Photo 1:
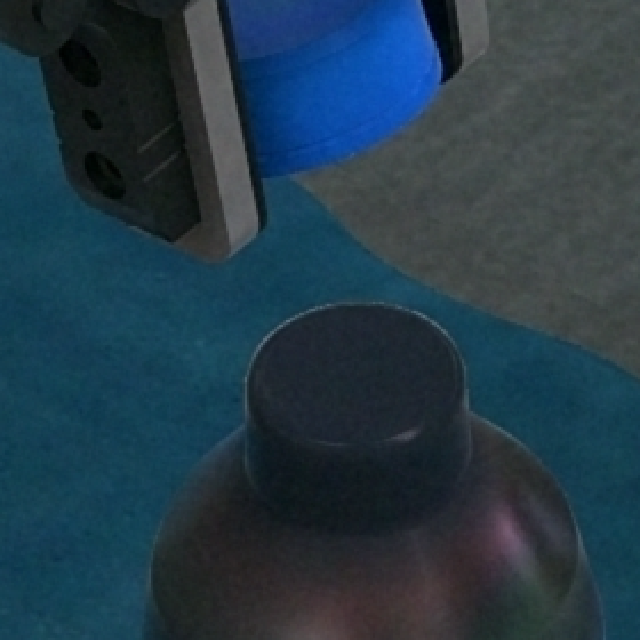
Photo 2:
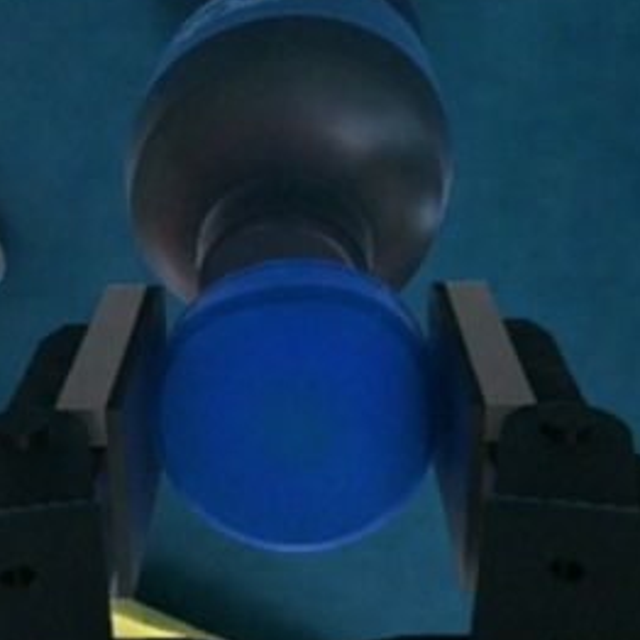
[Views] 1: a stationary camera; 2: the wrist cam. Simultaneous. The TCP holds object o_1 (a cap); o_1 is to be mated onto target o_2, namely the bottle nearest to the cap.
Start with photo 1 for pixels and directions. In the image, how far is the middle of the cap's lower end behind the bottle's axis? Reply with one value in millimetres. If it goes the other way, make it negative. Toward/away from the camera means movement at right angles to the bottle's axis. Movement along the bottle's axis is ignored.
7
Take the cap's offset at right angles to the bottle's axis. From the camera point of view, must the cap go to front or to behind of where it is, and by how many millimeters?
To front, 7 mm
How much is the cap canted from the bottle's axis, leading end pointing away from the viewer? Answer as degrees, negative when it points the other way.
-12.4
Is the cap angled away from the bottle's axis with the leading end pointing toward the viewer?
yes
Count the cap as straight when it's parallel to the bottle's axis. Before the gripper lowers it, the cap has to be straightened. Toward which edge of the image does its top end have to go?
Right
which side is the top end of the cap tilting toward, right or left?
left
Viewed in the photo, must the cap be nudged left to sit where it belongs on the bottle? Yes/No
No
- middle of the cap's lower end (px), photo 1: (302, 103)
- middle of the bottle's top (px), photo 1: (355, 370)
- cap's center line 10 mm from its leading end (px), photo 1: (279, 30)
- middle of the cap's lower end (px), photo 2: (296, 384)
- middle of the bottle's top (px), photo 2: (284, 294)
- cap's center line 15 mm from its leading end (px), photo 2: (297, 420)
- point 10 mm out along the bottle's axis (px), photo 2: (284, 327)
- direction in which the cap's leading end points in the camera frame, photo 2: [-0.02, -0.16, 0.99]
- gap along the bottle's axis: 38 mm
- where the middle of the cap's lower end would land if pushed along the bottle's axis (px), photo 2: (295, 249)
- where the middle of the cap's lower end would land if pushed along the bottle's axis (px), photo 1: (316, 335)
